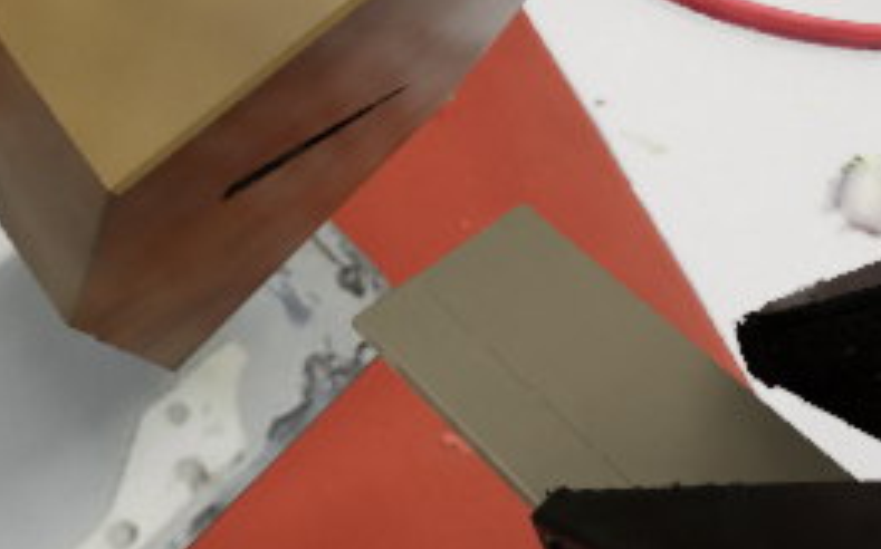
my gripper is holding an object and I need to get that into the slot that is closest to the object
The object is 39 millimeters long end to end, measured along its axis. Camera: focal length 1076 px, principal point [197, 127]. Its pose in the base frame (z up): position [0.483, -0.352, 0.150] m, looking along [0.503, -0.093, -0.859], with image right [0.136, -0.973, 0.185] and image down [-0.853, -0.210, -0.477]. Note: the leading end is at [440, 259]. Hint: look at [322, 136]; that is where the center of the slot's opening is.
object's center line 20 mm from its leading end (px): [649, 449]
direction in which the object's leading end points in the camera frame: [-0.60, -0.60, 0.53]
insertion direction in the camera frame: [-0.58, -0.76, 0.30]
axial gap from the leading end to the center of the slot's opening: 14.0 mm
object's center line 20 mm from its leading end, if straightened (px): [616, 474]
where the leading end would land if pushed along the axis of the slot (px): [331, 125]
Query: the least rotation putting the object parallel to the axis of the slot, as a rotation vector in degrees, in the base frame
[11, -12, 0]
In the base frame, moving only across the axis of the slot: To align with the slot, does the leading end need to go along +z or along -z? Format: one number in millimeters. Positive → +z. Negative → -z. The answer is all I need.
-1.7
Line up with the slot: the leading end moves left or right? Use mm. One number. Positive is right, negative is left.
-1.2
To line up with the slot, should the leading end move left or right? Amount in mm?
left, 1.2 mm
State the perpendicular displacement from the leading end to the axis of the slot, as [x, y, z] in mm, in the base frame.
[-0.2, 0.3, -1.7]
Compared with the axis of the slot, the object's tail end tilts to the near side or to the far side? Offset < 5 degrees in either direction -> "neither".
near side
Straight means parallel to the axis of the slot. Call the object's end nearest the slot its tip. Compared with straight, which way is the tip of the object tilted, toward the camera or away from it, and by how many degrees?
Away from the camera, 14°
